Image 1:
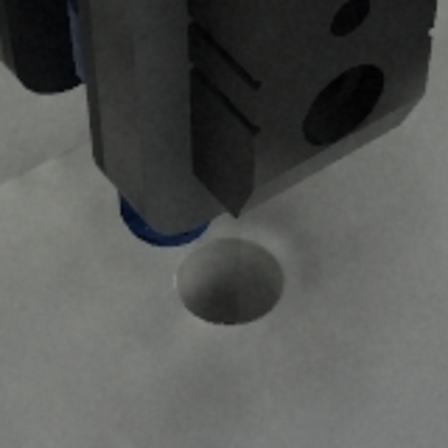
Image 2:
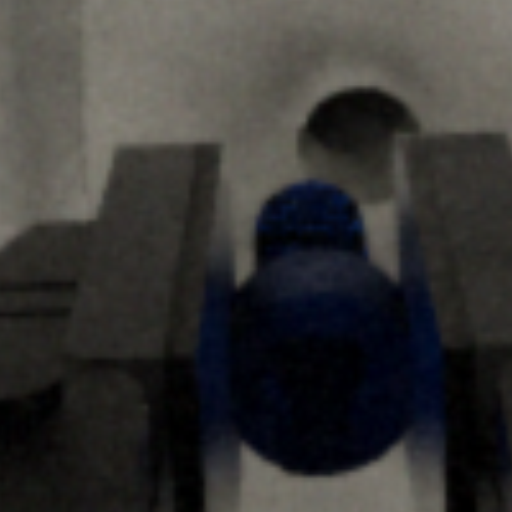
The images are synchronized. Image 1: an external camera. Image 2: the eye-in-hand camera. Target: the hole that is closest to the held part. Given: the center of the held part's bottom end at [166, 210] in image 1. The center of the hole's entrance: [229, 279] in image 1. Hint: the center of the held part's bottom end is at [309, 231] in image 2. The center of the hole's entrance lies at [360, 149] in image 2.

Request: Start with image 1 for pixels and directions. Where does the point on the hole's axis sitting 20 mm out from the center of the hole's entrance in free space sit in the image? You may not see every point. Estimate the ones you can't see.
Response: [229, 127]
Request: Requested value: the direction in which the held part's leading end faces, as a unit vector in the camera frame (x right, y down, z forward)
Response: [0.10, 0.59, 0.80]
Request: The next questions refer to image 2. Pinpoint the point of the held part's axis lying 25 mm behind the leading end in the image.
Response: [321, 377]
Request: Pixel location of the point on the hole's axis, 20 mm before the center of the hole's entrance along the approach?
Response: [376, 243]
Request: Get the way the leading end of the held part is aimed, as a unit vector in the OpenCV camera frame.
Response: [-0.05, -0.37, 0.93]
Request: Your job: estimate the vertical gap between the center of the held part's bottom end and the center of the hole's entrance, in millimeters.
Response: 7.9 mm
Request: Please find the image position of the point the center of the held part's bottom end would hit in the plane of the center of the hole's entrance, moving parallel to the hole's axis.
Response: [305, 195]
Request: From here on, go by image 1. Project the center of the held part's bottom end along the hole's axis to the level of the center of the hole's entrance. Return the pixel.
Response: [169, 266]
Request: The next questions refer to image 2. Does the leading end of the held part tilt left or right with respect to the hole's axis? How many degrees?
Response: Right, 0.2°
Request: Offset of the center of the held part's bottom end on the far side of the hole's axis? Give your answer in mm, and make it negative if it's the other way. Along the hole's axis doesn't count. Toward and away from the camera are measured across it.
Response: 3.0
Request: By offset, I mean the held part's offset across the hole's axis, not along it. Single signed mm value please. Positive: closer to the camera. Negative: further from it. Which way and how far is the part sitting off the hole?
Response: -3.0
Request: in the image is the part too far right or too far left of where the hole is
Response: too far left
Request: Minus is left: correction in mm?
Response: 4.4 mm
